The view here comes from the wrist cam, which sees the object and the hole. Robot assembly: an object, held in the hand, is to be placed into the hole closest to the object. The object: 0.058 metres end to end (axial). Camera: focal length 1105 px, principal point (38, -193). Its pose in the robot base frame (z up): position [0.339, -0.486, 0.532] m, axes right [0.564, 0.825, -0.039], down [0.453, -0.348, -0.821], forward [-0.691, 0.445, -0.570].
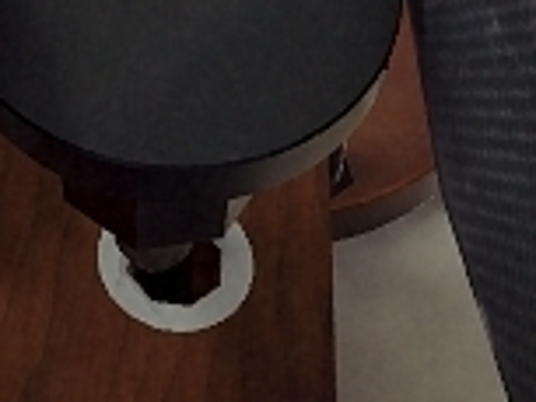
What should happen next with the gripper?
Tilt the object's rear end 10° to the far side, pivoting on its bottom. Shift the object 3 mm right and 3 mm to the far side. Then guide it straight in.

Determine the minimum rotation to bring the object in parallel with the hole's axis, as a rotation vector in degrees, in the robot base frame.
[-6, -8, 0]

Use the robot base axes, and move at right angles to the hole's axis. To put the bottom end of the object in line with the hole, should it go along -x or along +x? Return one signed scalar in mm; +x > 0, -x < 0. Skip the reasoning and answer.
0

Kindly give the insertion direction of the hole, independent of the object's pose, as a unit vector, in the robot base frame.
[0.00, 0.00, -1.00]

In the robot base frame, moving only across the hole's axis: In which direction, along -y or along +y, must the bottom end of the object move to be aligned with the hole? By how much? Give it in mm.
+y, 4 mm
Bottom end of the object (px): (152, 243)
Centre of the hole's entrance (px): (175, 257)
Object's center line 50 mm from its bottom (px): (165, 9)
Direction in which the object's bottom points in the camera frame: [0.05, 0.71, 0.70]
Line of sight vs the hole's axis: 33°
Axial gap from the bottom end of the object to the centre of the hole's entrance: 7 mm
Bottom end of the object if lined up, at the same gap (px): (177, 225)
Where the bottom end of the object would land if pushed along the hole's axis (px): (151, 274)
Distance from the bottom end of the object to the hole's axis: 4 mm
